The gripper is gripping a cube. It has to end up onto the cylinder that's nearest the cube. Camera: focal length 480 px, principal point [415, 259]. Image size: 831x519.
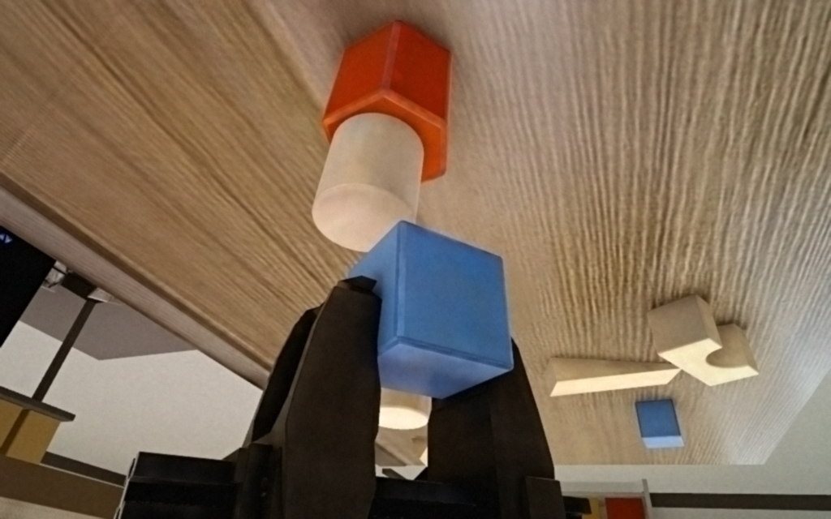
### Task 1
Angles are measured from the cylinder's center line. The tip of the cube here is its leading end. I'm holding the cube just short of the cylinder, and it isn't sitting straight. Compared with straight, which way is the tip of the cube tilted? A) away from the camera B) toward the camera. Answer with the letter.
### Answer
B
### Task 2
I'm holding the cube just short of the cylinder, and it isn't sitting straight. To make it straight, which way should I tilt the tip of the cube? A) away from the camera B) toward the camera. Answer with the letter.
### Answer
A
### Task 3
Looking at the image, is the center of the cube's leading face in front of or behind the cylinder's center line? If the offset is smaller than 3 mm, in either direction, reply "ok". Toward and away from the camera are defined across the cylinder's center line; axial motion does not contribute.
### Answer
in front
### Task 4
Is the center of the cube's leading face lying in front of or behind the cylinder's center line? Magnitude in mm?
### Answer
in front, 5.5 mm
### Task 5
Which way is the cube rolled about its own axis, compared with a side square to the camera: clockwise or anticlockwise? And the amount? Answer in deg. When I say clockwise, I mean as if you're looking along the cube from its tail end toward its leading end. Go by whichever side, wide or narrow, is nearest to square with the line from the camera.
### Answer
clockwise, 33°
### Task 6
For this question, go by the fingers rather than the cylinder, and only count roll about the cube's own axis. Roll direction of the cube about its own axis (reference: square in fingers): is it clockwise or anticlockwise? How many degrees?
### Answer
anticlockwise, 1°
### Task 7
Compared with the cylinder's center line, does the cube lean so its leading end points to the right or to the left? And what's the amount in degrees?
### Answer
left, 5°
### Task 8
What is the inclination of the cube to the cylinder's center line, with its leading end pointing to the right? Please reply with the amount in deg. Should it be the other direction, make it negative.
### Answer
-5
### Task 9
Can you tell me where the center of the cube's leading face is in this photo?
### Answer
[423, 264]
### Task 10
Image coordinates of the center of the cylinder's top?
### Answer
[363, 222]
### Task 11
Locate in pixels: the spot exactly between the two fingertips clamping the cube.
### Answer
[409, 317]
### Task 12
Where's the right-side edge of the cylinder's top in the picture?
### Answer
[414, 229]
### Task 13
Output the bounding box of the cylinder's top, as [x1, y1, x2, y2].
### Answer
[311, 185, 414, 253]
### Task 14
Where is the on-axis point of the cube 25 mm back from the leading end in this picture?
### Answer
[423, 358]
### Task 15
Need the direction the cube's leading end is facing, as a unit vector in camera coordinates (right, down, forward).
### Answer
[0.01, -0.85, 0.53]
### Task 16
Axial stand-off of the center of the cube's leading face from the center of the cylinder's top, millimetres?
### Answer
15.3 mm
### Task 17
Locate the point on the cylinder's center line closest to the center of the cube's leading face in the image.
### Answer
[354, 266]
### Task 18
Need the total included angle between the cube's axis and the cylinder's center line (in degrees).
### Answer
6°
